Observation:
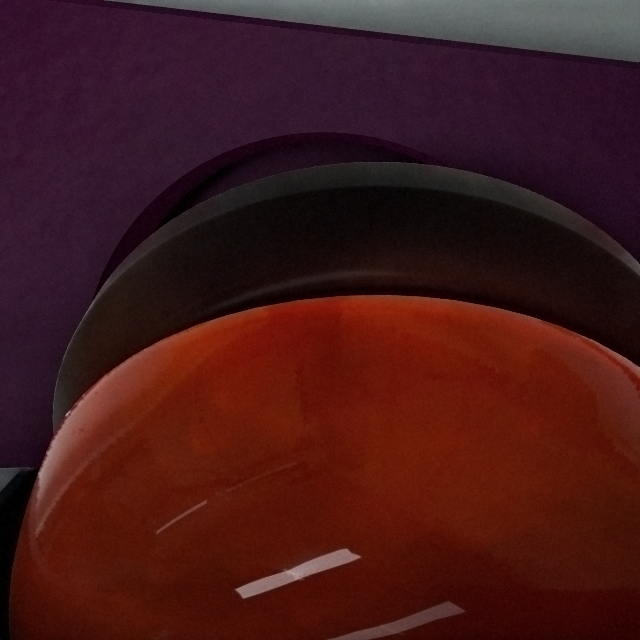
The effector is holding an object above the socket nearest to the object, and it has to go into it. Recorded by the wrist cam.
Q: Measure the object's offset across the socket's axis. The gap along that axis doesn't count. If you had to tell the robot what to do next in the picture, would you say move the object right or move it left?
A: I'd say move it left.

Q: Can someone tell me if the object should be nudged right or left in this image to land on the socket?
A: It should be nudged left.

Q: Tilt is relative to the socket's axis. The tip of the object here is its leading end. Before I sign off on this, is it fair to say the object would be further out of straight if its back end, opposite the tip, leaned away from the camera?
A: Yes
